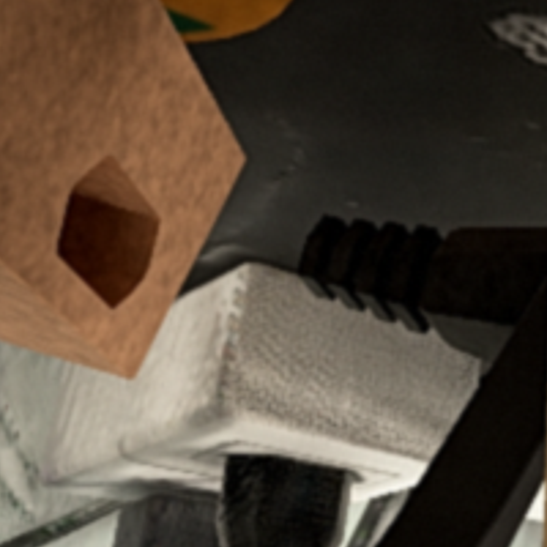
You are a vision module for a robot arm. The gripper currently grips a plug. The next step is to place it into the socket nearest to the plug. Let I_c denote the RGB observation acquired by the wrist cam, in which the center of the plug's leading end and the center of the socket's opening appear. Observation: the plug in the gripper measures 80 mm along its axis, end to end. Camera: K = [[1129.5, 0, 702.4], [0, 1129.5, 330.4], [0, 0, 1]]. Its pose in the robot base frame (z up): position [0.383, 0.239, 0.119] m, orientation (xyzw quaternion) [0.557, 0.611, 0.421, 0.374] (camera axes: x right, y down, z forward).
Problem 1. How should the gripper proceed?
Tilt the plug's tail end 3° toward the bottom of the picture and 10° further from the camera, pivoting on its leading end. Shift the plug 5 mm toward the bottom of the picture and 4 mm further from the camera. Then push it straight in.
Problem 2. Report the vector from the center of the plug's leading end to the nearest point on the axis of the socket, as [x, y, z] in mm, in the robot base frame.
[5.6, -1.0, 3.5]
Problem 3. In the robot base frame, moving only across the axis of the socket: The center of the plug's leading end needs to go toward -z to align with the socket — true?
no
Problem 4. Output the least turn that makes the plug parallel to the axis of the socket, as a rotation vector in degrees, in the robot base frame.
[-1, 3, -10]
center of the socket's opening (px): (112, 235)
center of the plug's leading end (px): (321, 256)
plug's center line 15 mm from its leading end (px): (424, 280)
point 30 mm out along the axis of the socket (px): (322, 298)
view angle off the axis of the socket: 62°
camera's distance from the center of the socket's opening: 17.4 cm
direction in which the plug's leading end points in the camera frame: [-0.96, -0.22, 0.18]
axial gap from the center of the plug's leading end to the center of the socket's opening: 30 mm
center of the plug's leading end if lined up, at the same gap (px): (319, 297)
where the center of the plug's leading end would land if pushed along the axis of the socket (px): (108, 192)
